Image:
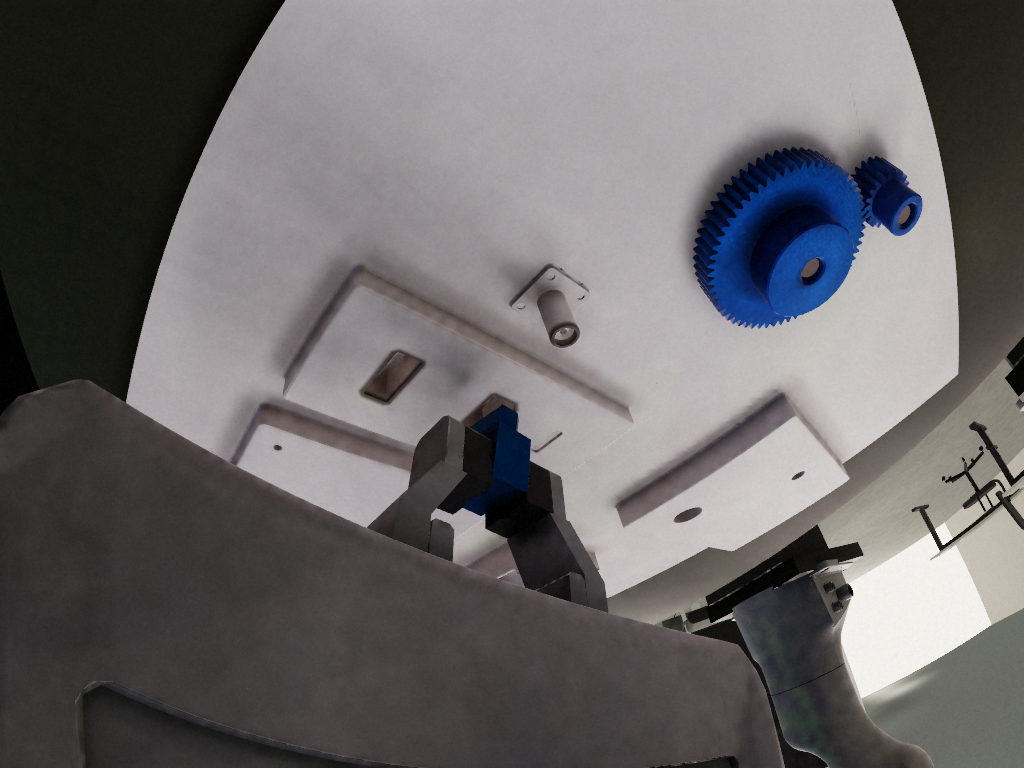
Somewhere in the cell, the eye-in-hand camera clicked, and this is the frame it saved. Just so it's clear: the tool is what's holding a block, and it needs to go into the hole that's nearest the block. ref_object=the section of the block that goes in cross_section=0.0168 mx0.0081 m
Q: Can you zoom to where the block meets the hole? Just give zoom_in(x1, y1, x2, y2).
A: zoom_in(350, 290, 610, 550)
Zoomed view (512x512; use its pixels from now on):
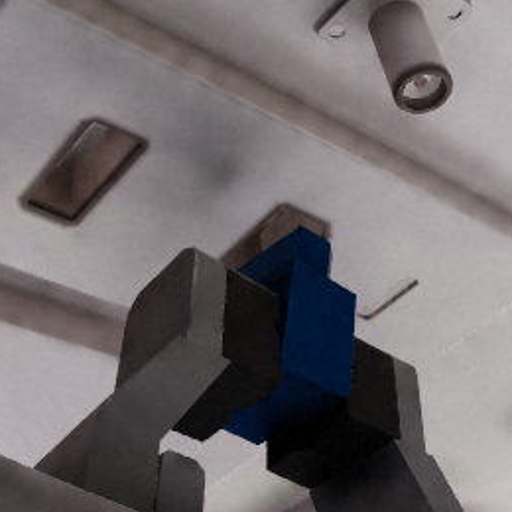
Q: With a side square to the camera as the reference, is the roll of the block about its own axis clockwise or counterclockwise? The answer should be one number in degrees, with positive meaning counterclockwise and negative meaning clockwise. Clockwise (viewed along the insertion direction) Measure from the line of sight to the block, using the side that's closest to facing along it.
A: -33.9
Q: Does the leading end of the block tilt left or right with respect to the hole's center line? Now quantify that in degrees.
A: 14.5 degrees right
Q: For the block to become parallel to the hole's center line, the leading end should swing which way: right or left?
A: Left
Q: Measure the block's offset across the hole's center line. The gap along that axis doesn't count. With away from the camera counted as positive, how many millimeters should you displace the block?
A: 11.6 mm
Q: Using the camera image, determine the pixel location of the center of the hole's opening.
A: [271, 252]
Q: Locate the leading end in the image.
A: [286, 260]
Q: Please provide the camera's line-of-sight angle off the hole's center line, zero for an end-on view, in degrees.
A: 52.3
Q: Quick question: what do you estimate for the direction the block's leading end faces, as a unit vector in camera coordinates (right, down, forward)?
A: [0.08, -0.74, 0.66]
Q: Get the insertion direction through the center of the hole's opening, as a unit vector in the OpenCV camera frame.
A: [-0.17, -0.73, 0.66]
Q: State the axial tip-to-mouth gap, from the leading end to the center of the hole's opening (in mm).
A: 10.9
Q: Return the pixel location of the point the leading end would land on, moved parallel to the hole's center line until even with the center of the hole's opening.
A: [276, 207]
